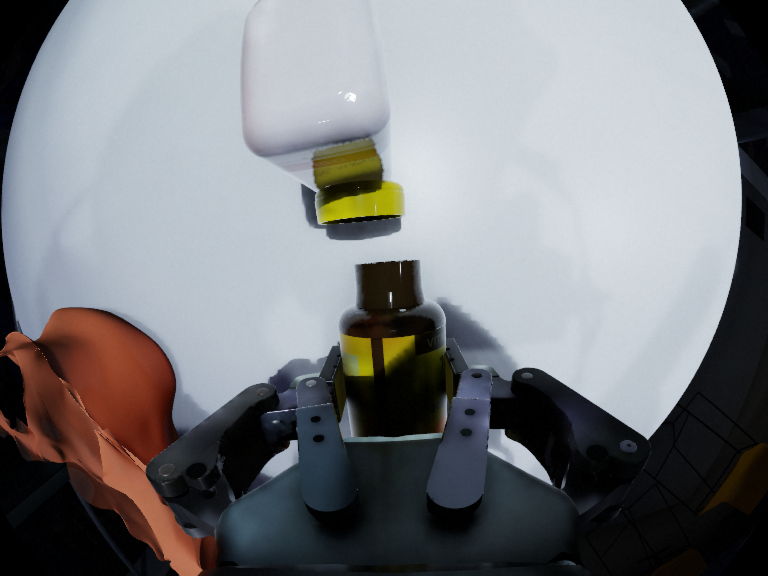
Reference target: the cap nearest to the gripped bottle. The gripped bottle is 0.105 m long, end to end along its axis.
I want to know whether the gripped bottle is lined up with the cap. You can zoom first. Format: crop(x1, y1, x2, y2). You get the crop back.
crop(200, 200, 540, 540)
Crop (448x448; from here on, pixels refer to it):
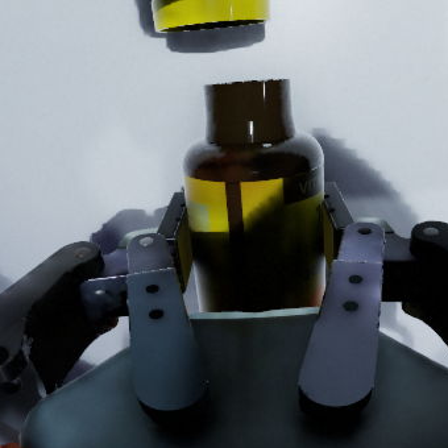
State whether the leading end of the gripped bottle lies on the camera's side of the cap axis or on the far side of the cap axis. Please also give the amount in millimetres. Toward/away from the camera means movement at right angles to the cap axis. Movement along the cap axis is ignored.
Unclear from this view: somewhere between 20 mm to the camera's side and 8 mm to the far side. I'd look again from closer, or from another side.
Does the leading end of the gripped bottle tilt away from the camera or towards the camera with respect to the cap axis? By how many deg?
Away, 4°
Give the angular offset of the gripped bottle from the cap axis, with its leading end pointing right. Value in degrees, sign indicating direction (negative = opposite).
1
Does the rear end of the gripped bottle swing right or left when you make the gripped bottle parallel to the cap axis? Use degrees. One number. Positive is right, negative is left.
1
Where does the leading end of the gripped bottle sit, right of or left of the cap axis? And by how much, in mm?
Right, 10 mm
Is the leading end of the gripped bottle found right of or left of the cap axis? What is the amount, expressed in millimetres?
Right, 10 mm
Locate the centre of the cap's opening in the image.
[213, 25]
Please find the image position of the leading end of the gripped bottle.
[246, 81]
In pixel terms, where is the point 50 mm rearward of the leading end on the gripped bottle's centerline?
[256, 219]
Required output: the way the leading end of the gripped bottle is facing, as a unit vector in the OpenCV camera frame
[-0.07, -0.99, -0.10]
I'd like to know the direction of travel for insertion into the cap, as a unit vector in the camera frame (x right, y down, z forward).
[-0.09, -0.98, -0.17]
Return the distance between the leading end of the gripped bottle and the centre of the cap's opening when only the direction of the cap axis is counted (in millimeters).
20 mm
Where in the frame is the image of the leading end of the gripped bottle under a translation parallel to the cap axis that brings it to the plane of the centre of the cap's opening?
[241, 23]
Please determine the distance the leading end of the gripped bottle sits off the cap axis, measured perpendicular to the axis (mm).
10 mm
